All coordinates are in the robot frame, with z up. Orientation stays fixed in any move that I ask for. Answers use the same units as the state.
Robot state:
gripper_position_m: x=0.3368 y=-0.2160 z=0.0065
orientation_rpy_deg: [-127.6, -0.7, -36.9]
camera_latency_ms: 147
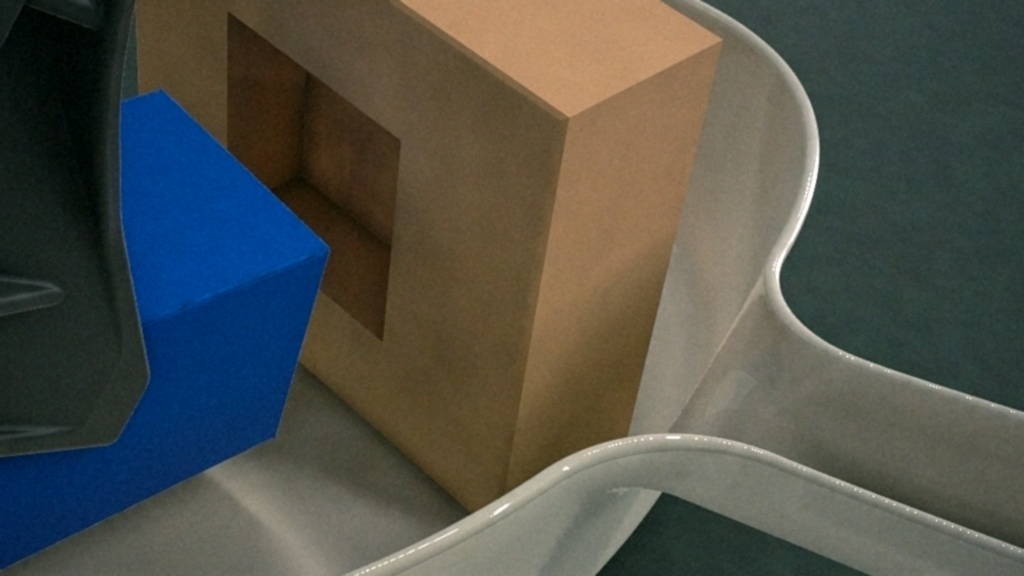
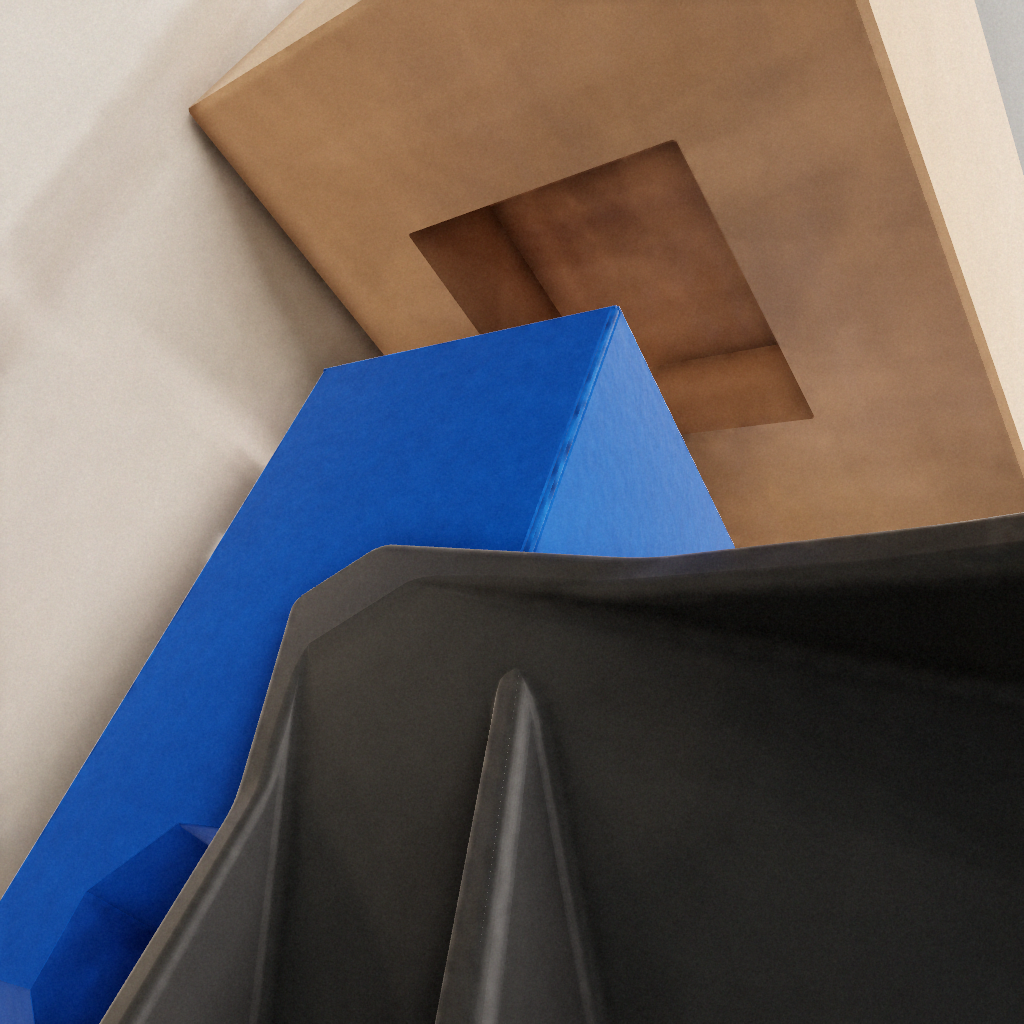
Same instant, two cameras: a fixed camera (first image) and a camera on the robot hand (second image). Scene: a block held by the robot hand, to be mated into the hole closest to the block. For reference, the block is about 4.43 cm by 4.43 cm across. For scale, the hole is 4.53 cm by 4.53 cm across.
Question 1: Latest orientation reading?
[-127.6, -0.7, -36.9]

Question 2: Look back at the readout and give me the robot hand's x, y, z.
x=0.3368 y=-0.2160 z=0.0065
